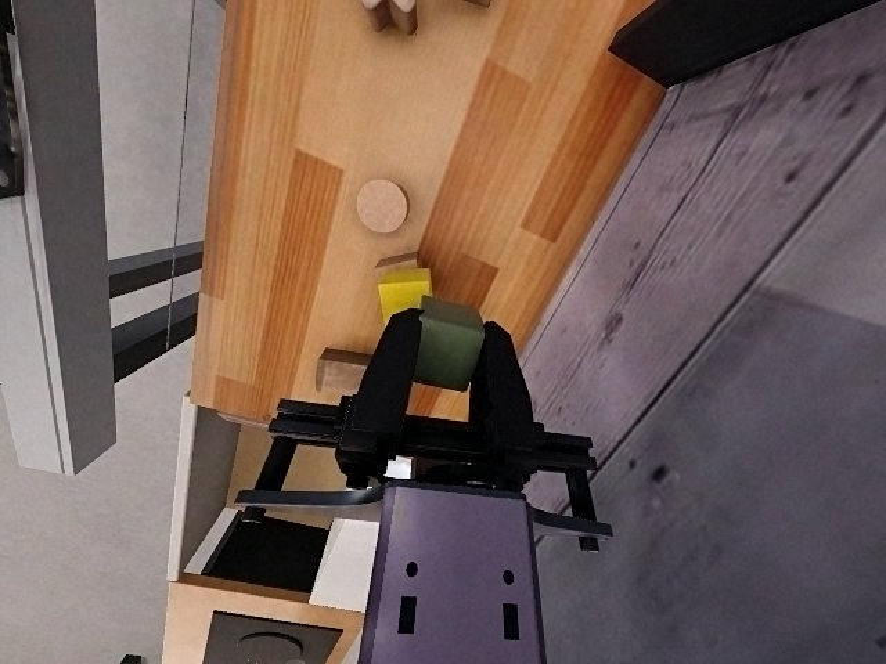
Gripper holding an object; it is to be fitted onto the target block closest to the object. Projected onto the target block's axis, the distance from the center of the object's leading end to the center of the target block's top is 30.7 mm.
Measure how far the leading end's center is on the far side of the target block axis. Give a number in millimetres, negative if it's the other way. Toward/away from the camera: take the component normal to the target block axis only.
-2.0

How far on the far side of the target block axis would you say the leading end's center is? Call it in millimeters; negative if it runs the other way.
-2.0

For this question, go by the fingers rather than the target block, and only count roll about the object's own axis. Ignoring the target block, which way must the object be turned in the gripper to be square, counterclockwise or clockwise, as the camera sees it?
It must be turned counterclockwise in the gripper.

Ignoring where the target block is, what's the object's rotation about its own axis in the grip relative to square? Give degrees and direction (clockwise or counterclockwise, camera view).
6° clockwise

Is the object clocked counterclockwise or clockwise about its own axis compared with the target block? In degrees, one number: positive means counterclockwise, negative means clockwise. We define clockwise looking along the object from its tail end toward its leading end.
-20

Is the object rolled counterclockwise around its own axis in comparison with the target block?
no
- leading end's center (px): (442, 328)
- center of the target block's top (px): (406, 307)
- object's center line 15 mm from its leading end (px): (443, 343)
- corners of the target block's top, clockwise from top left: (377, 284), (429, 280), (434, 328), (385, 332)
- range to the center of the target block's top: 17.0 cm
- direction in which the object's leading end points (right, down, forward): [-0.03, -0.42, 0.91]
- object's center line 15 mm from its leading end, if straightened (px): (443, 343)
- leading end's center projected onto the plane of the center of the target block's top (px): (440, 306)
